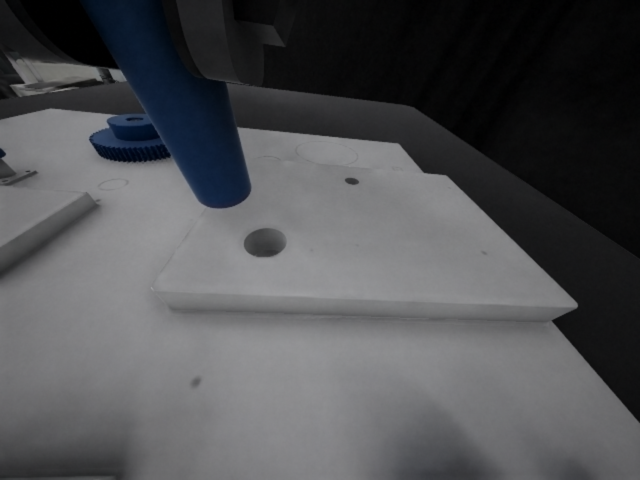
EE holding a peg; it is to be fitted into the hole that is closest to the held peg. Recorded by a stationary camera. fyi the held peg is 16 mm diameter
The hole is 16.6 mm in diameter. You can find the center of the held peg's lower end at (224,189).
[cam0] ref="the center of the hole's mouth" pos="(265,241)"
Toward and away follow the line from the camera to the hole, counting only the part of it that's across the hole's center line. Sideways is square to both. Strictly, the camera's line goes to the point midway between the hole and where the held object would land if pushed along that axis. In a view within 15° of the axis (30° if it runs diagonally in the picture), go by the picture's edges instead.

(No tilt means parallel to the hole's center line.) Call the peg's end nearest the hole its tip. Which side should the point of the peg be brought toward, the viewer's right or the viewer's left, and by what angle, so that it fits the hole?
The viewer's left, 4°
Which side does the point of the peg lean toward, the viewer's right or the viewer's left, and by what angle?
The viewer's right, 4°
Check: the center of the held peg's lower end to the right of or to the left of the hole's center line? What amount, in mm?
10.0 mm left
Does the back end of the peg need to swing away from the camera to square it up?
Yes
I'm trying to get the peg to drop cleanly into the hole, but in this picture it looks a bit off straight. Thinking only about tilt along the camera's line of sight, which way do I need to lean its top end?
Away from the camera
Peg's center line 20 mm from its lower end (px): (197,121)
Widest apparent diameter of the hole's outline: 43 px
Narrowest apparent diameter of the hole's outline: 29 px
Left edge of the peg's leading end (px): (195,194)
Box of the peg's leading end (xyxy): [195, 172, 251, 209]
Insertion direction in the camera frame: [-0.10, 0.72, 0.69]
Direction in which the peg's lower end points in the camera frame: [-0.10, 0.54, 0.84]
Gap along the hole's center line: 24.8 mm
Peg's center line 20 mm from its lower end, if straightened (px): (204,114)
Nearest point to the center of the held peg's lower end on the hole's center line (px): (258,186)
